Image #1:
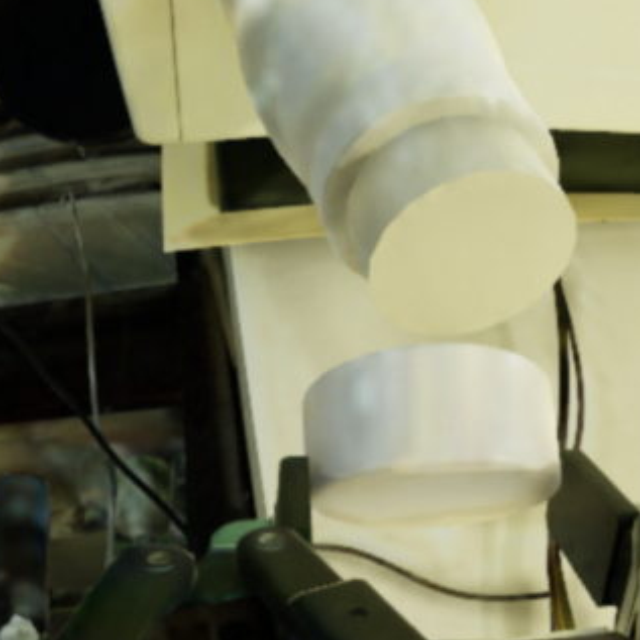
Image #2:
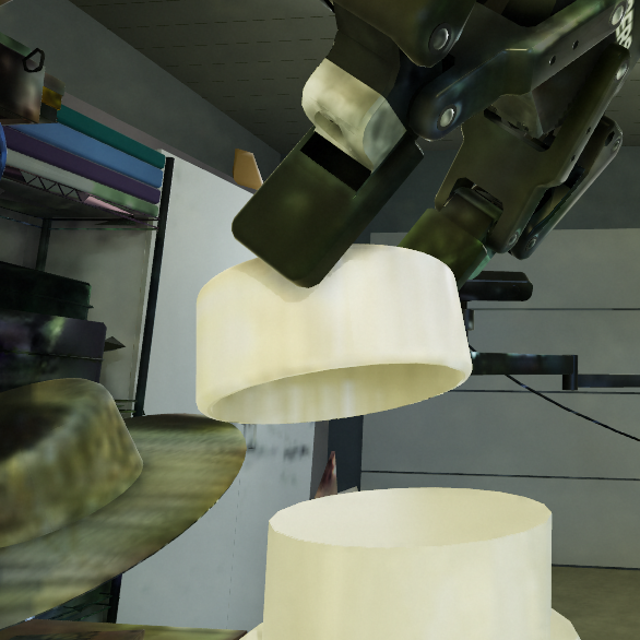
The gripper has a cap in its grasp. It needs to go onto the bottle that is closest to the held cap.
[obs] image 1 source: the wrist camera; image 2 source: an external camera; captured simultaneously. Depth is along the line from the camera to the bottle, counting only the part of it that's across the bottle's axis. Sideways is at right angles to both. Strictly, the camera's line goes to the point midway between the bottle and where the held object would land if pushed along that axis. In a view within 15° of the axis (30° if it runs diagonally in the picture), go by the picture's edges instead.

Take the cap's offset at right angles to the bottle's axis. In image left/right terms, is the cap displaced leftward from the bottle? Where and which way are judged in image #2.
Yes

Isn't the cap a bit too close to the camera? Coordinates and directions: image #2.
No

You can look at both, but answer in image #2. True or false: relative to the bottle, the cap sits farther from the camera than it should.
True

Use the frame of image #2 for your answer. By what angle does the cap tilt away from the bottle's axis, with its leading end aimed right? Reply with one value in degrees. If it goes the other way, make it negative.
+9

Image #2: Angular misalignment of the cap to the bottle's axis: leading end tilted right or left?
right

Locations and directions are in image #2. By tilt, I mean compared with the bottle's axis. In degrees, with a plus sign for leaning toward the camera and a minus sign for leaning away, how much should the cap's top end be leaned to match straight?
+14°

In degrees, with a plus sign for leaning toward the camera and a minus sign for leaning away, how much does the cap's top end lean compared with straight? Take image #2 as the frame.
-14°
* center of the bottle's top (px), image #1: [477, 260]
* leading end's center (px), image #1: [426, 397]
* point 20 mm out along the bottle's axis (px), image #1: [505, 319]
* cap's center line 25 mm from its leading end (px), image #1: [433, 495]
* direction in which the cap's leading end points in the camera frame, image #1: [-0.01, -0.92, 0.39]
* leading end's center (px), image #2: [343, 396]
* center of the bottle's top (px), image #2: [415, 511]
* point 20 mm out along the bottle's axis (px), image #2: [418, 411]
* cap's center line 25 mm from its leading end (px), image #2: [333, 297]
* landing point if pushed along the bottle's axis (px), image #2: [339, 492]
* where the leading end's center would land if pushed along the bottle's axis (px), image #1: [403, 332]
